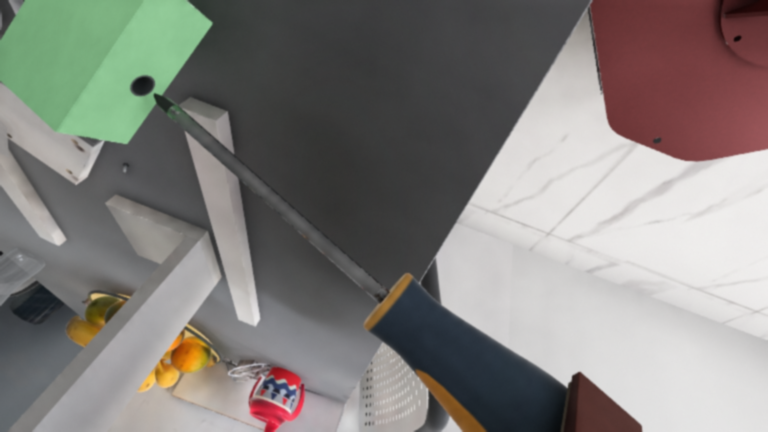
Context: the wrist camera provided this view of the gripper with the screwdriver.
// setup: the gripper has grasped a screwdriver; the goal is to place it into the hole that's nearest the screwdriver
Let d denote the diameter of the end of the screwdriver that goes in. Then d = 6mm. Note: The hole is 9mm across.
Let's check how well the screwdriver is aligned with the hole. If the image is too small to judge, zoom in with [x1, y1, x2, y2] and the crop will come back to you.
[90, 50, 200, 160]
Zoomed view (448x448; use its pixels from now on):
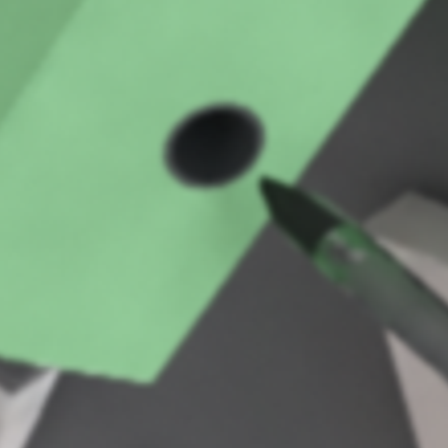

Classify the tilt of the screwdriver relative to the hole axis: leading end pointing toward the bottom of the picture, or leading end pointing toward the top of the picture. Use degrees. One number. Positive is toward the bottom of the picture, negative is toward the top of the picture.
0

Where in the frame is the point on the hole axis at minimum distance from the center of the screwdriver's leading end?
(258, 185)

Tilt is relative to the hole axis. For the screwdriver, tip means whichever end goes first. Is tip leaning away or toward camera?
away

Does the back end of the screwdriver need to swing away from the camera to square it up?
Yes

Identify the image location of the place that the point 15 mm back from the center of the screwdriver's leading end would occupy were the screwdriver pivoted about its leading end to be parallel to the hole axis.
(367, 273)

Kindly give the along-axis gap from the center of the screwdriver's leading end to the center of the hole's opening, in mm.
6.3

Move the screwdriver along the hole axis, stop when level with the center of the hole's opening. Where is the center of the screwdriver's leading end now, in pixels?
(222, 142)

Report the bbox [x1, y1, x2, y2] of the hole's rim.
[171, 109, 257, 182]

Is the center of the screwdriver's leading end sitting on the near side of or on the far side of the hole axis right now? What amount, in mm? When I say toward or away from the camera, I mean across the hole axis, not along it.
0.1 mm to the far side

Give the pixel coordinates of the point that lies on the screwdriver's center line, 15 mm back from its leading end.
(362, 267)

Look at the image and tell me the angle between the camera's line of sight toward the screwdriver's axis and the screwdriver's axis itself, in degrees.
47

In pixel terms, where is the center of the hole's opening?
(215, 146)

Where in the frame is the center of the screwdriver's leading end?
(264, 180)

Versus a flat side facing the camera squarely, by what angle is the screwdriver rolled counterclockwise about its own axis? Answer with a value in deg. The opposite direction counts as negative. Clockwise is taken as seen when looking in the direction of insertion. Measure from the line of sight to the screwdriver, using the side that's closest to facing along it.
18

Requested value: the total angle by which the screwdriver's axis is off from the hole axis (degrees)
4
